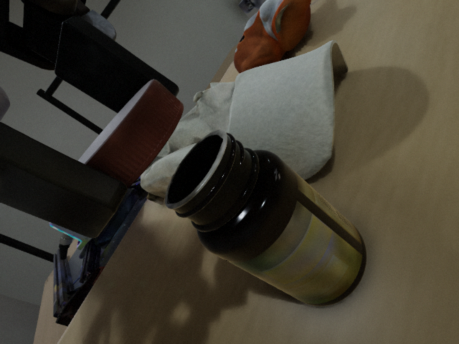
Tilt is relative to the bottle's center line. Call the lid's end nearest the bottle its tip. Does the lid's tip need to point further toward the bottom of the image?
No
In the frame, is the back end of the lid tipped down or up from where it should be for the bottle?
up
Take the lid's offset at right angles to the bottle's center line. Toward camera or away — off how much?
5.8 mm toward the camera.
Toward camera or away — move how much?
5.8 mm away from the camera.
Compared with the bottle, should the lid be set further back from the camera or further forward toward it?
Further back
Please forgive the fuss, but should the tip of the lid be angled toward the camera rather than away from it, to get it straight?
Yes
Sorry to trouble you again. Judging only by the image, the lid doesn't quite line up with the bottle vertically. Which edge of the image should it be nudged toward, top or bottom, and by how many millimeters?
Top, 6.5 mm
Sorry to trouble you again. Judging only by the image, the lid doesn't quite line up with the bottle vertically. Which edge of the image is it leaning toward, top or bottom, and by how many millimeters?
Bottom, 6.5 mm
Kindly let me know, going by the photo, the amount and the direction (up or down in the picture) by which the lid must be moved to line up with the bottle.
Up, 6.5 mm
